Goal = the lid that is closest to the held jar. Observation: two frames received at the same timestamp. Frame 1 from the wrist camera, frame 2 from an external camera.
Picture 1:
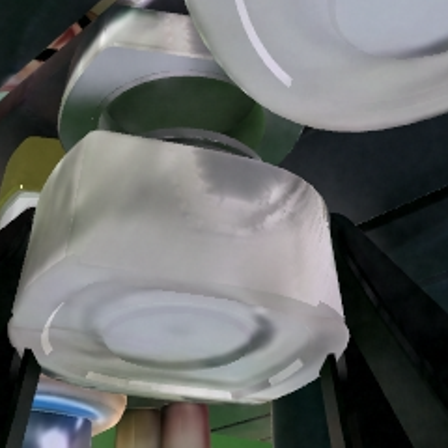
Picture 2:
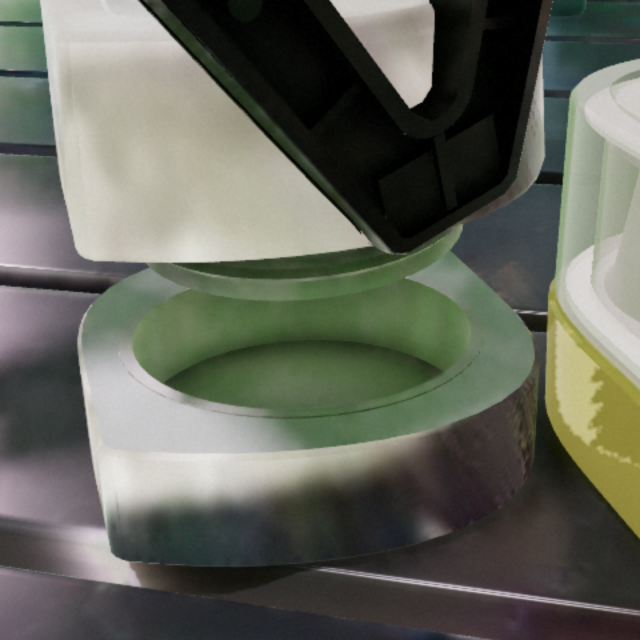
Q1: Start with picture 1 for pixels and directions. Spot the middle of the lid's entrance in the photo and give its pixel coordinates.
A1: (182, 132)
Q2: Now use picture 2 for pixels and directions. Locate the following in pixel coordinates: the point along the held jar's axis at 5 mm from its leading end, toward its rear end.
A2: (296, 180)
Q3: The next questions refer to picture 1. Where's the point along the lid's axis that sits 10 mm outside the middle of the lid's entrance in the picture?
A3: (184, 172)
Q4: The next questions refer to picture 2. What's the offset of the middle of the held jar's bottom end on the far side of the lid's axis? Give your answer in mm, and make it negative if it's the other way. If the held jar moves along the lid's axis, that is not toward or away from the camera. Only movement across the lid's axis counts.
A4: -0.3
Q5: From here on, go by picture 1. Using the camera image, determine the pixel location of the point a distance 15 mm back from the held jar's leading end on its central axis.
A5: (180, 256)
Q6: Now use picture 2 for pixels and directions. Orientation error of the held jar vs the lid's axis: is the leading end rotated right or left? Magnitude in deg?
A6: 1.6 degrees right
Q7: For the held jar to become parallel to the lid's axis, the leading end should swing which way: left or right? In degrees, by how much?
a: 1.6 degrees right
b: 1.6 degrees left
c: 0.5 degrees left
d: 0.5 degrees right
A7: b
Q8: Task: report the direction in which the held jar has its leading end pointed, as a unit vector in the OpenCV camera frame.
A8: [0.05, 0.91, 0.42]
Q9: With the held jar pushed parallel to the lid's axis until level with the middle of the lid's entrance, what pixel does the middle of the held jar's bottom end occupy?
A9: (303, 328)
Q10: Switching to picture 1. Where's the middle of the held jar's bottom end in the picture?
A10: (182, 184)
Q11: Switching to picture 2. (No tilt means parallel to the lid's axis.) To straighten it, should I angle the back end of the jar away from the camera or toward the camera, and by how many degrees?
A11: Away from the camera, 5.2 degrees
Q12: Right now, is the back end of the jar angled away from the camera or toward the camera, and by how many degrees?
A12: Toward the camera, 5.2 degrees
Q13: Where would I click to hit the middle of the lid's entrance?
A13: (301, 327)
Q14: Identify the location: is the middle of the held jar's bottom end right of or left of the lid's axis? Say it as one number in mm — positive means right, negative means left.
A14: 0.2
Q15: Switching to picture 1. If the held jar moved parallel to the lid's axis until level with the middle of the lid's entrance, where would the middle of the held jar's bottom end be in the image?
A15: (180, 133)
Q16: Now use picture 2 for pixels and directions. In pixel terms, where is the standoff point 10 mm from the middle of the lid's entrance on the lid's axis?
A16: (298, 244)
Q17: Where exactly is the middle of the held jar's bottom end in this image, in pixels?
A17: (299, 222)
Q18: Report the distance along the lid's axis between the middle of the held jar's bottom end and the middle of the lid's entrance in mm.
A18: 12.6 mm
